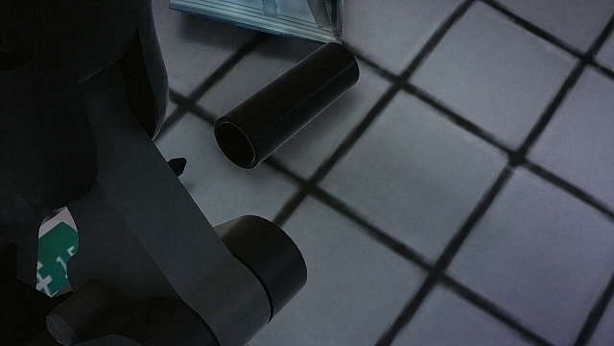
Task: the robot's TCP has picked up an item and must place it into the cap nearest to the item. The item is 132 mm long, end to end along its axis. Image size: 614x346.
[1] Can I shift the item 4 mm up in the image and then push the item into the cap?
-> Not yet. That move goes the wrong way. Tilt the item's back end 8 degrees away from the camera, pivoting on its leading end. Move the item 4 mm down in the image. Then guide it straight in.
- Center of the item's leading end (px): (184, 160)
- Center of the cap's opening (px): (235, 144)
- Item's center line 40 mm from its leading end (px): (67, 251)
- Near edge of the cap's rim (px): (245, 136)
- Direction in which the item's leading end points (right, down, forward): [0.56, -0.50, 0.66]
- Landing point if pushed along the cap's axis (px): (221, 132)
